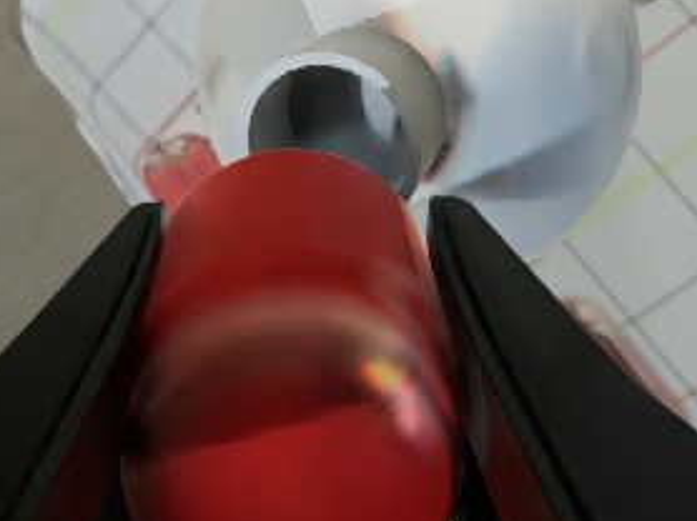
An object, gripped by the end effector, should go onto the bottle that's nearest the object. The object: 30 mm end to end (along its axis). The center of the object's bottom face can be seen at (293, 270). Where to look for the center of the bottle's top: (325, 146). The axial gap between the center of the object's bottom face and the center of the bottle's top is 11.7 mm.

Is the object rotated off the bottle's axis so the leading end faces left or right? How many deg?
left, 20 degrees

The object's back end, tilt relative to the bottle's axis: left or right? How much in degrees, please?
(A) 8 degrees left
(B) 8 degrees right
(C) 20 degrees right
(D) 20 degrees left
C
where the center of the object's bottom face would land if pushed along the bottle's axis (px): (327, 227)

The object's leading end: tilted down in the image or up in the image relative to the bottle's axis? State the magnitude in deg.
up, 4 degrees
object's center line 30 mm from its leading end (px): (294, 488)
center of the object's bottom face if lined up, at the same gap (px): (291, 180)

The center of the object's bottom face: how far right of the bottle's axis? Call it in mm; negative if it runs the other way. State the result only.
0

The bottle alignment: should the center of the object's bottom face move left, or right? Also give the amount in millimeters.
0 mm
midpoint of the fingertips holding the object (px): (293, 254)

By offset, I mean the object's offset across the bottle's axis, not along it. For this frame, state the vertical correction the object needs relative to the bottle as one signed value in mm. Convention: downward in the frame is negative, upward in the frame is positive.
+10 mm

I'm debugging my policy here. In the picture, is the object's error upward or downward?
Downward
